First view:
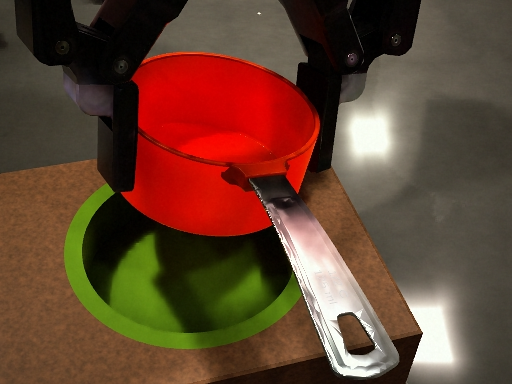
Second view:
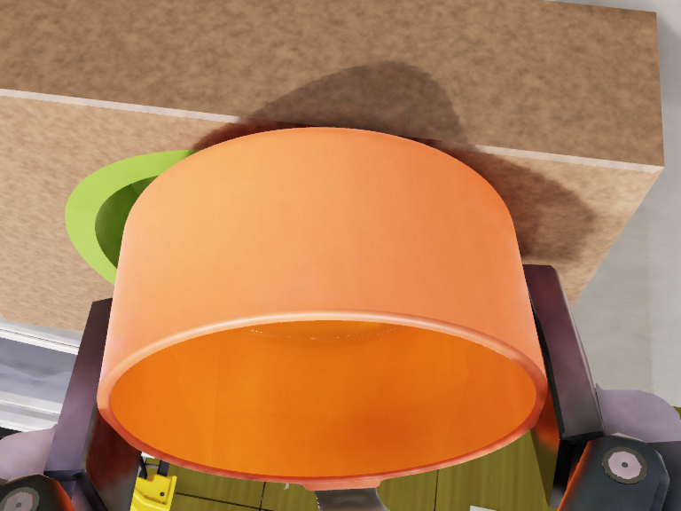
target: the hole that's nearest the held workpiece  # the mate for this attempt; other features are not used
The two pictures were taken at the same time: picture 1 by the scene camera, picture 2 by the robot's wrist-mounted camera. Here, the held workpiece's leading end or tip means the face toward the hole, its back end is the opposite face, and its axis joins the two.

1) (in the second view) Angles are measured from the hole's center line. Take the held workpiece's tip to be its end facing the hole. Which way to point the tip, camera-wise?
Toward the camera.
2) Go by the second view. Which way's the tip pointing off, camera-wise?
Away from the camera.
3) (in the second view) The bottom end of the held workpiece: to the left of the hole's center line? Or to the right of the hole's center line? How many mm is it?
right, 9.3 mm
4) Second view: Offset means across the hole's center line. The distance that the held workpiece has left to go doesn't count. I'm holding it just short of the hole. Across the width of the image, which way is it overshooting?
To the right.
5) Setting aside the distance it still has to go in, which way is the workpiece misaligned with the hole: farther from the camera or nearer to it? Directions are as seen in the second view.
Nearer
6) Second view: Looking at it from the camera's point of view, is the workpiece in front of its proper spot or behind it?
front
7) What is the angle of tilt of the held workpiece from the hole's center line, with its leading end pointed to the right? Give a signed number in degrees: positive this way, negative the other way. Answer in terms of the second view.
-8
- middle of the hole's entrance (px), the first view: (189, 244)
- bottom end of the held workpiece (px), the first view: (204, 177)
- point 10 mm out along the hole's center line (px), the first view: (189, 225)
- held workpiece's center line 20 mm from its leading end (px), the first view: (213, 134)
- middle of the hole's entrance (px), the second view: (269, 269)
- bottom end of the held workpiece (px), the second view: (321, 245)
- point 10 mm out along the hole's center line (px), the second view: (261, 311)
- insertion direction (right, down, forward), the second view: [0.13, -0.88, 0.45]
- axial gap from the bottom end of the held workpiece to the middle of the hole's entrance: 6.2 mm
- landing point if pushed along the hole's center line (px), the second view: (326, 216)
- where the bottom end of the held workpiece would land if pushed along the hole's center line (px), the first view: (204, 189)
